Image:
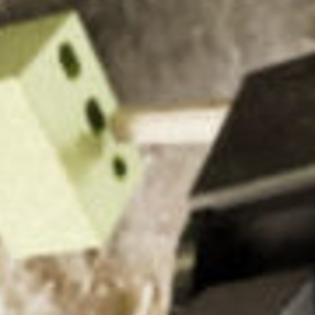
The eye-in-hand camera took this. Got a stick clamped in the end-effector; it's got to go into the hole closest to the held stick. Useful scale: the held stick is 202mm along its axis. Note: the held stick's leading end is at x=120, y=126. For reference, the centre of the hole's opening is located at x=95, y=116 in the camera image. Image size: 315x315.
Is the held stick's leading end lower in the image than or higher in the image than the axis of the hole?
Lower
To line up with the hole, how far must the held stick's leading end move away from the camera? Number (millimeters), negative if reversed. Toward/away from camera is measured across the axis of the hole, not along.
-2.1
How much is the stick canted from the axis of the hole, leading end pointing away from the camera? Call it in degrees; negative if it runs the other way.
+24
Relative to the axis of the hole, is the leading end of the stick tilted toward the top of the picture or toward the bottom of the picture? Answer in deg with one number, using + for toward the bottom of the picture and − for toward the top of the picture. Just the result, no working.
-4
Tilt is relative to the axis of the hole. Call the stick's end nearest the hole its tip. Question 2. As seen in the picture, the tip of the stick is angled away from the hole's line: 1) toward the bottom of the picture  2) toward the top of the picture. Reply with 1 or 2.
2
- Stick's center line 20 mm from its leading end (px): x=164, y=123
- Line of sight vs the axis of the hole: 61°
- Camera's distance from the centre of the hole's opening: 27.8 cm
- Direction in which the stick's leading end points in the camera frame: [-0.72, 0.05, 0.70]
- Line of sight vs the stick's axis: 39°
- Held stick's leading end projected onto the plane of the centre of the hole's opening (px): x=101, y=129
